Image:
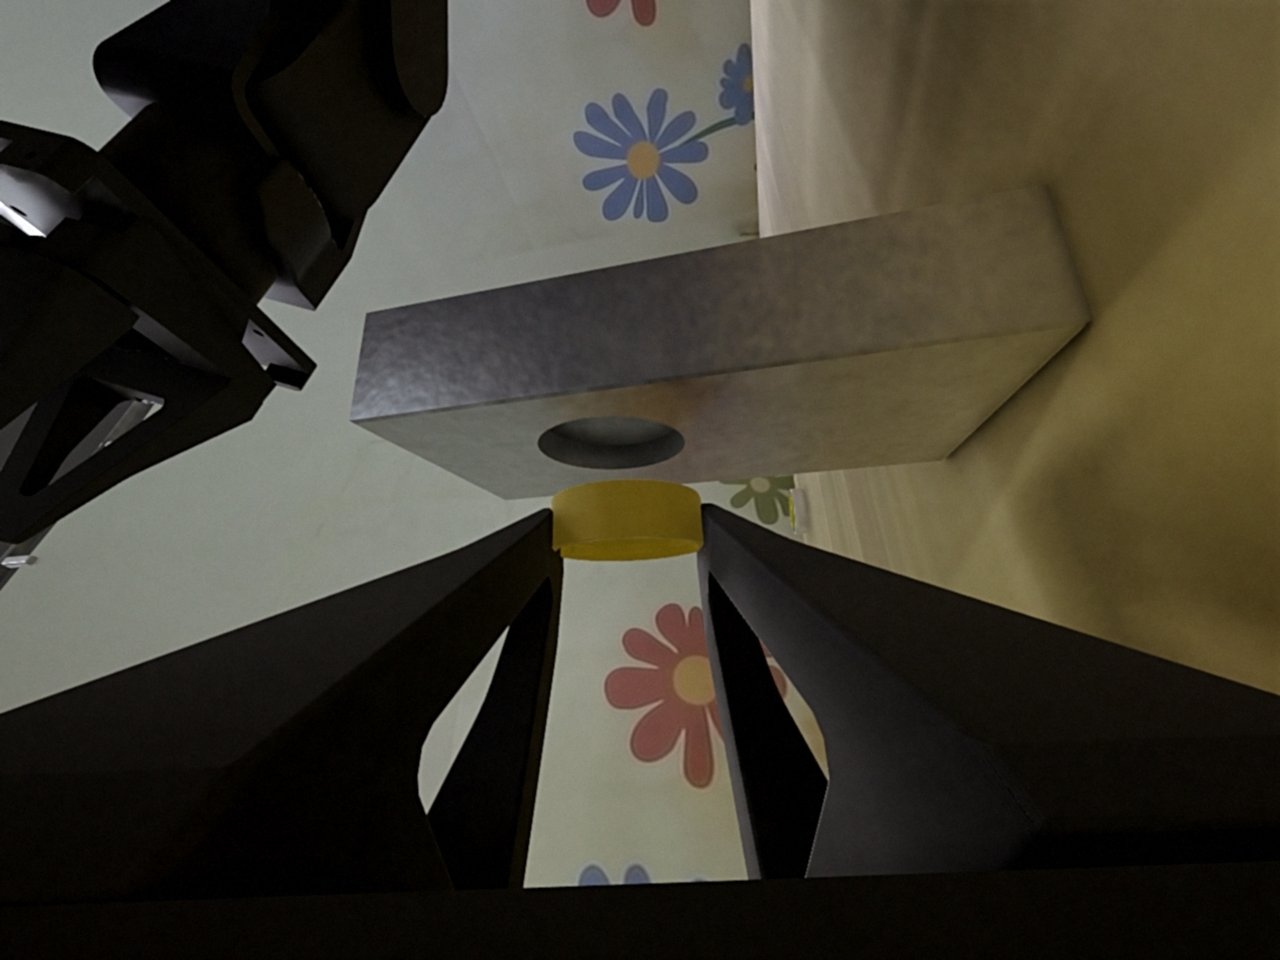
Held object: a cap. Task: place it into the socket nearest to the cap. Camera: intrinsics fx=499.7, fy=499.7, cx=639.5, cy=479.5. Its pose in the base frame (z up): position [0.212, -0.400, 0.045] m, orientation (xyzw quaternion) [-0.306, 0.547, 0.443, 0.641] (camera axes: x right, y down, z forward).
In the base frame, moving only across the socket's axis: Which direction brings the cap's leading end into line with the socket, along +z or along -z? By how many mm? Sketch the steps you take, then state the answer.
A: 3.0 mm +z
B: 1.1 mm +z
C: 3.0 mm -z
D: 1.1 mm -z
Move right ≈ -2.6 mm, along [0.04, 0.26, -0.96]
Move farther from the camera ≈ 1.9 mm, along [0.14, 0.95, 0.27]
z: -2.6 × -0.96 + 1.9 × 0.27 = 3.0 mm
=> A
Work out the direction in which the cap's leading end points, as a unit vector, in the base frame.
[0.99, -0.16, 0.01]
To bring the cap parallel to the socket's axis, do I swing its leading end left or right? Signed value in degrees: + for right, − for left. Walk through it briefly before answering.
Leading end at (625, 498)
10 mm back along its center line: (627, 549)
If it were straight, that would be at (626, 549)
The difference has a component of 0.7 px right
At about 5.26 px/mm, that's 0.7 / 5.26 = 0.1 mm
Its back end leans asin(0.1 / 10) = 1° that way, so its leading end points left
=> +1
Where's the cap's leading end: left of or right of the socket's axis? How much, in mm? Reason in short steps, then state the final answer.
Leading end at (625, 498), socket at (611, 446)
Gap along the axis ≈ 11.7 mm
Pushed straight in, it lands at (624, 443)
Its miss has a component of 12.9 px right
Scale that way ≈ 4.89 px/mm
Offset = 12.9 / 4.89 = 2.6 mm
=> 2.6 mm right
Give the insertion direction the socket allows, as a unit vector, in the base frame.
[0.99, -0.15, 0.00]
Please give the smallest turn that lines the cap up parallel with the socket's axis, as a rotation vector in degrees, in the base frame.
[0, 1, 1]
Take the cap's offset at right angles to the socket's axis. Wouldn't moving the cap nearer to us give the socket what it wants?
No
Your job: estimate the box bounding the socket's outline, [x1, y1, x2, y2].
[537, 416, 684, 469]
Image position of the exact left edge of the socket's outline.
(538, 447)
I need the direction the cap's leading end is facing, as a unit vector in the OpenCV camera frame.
[-0.04, -0.96, 0.29]
